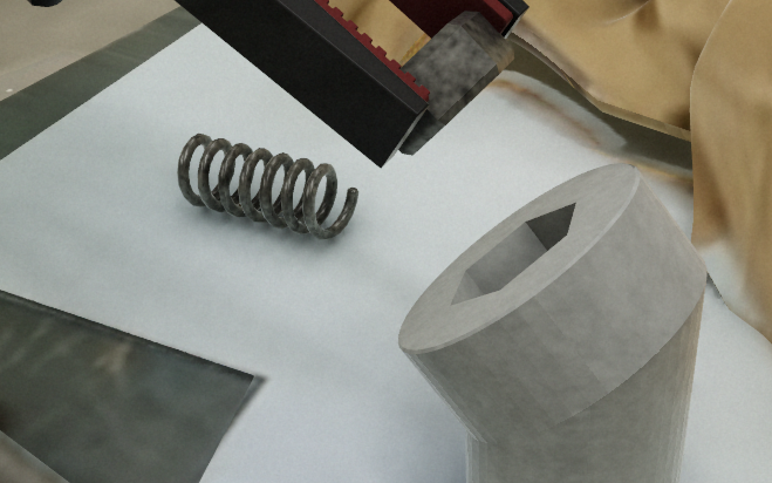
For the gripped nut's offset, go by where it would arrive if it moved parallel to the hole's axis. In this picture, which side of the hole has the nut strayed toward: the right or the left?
It has strayed toward the right.
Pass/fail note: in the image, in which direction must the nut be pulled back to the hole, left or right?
Left
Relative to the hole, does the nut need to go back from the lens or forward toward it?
Forward toward the lens, 16.3 mm.
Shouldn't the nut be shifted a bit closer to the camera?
Yes
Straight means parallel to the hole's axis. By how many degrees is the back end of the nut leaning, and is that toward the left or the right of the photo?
6°, toward the left.
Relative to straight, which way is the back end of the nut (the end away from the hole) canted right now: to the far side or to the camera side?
Far side
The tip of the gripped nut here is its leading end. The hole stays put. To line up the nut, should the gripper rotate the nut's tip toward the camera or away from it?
Rotate the tip 7° away from the camera.
